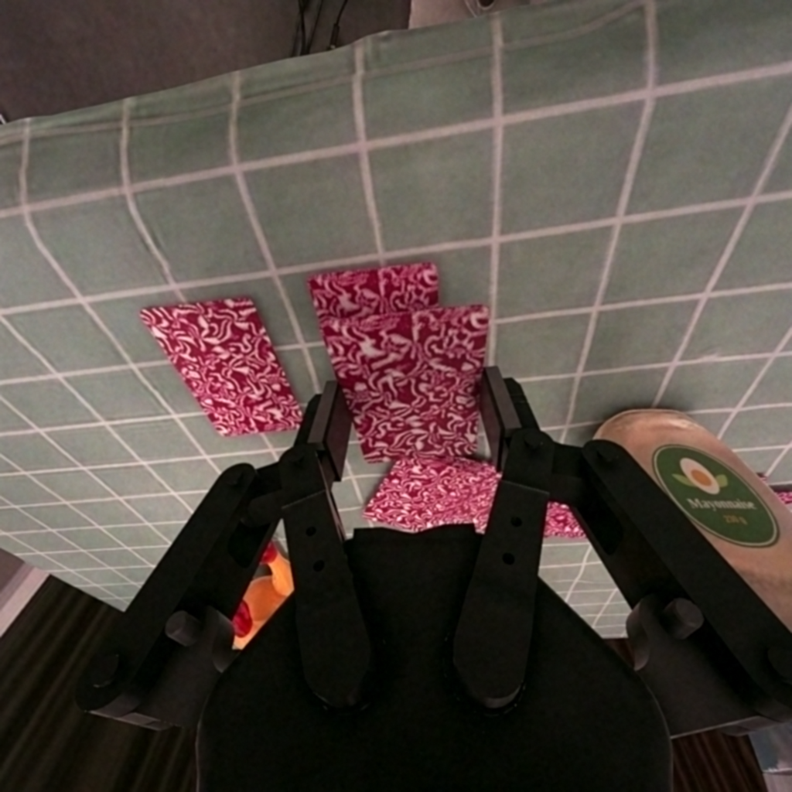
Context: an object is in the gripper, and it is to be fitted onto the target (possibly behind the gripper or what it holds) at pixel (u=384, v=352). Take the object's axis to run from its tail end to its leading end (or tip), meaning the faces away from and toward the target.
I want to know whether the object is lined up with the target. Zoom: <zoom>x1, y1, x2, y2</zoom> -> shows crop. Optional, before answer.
<zoom>280, 170, 570, 460</zoom>
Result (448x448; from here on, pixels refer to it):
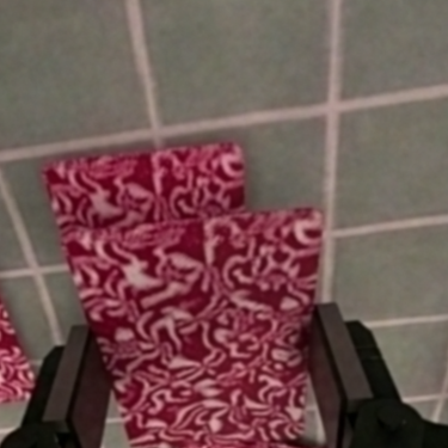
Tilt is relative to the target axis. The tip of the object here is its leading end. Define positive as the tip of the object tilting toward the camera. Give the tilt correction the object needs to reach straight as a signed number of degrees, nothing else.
-6
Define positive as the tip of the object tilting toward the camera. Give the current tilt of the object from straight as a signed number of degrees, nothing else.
6
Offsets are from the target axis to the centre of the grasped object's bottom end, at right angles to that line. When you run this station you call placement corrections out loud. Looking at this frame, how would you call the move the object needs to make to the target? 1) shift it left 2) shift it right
1
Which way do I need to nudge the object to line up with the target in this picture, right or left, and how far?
Left, 13.5 mm
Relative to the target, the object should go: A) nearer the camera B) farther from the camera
B
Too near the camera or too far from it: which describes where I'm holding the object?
Too near the camera.
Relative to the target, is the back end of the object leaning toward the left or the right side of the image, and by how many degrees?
Toward the right side, 2 degrees
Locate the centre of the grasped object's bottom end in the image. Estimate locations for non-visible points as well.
(205, 350)
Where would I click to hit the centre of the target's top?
(161, 281)
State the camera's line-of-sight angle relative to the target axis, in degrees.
33
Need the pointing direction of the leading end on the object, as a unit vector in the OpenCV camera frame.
[-0.02, -0.73, 0.69]
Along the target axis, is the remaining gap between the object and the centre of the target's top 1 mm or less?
No
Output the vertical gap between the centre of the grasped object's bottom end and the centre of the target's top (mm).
36.4
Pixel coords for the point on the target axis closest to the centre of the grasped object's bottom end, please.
(155, 354)
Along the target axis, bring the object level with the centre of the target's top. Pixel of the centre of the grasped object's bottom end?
(202, 277)
